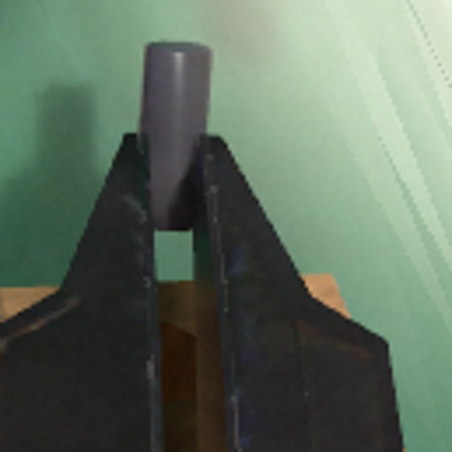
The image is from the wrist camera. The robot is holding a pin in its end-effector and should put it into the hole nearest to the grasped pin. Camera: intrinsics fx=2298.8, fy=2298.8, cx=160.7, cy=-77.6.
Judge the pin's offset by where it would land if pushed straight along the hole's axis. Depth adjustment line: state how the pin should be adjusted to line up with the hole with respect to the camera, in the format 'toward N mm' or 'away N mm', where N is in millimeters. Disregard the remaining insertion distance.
toward 8 mm

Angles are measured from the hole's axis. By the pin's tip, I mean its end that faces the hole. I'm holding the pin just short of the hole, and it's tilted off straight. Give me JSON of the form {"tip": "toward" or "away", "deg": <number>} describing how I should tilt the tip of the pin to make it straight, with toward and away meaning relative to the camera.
{"tip": "away", "deg": 18}

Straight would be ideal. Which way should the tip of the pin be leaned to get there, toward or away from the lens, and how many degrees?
Away from the lens, 18°

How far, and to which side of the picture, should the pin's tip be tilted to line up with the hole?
2° to the left
